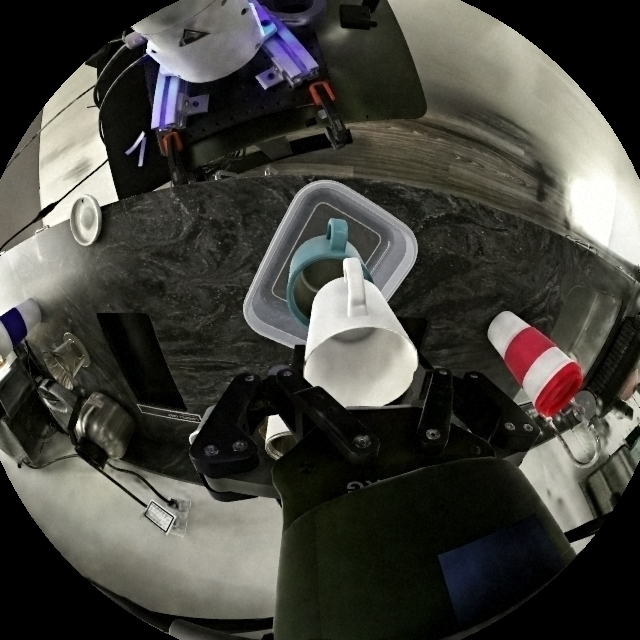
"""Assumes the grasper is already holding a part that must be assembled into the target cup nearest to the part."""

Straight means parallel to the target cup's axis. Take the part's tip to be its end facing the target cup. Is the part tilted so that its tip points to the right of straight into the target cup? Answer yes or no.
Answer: yes
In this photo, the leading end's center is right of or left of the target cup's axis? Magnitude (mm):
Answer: Right, 12 mm
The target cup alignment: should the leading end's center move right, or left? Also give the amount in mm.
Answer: Left, 12 mm
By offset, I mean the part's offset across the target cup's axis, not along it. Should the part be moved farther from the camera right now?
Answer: No
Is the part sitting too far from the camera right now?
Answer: Yes
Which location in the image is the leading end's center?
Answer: (348,310)
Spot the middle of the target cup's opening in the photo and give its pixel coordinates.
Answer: (331,297)
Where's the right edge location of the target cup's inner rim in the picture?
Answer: (371,287)
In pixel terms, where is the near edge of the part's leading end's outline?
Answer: (341,277)
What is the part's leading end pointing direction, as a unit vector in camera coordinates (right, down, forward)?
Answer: [0.00, -0.51, 0.86]
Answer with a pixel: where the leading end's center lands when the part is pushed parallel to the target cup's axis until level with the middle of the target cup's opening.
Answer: (347,305)
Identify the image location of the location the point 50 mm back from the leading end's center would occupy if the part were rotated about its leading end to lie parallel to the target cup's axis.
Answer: (357,343)
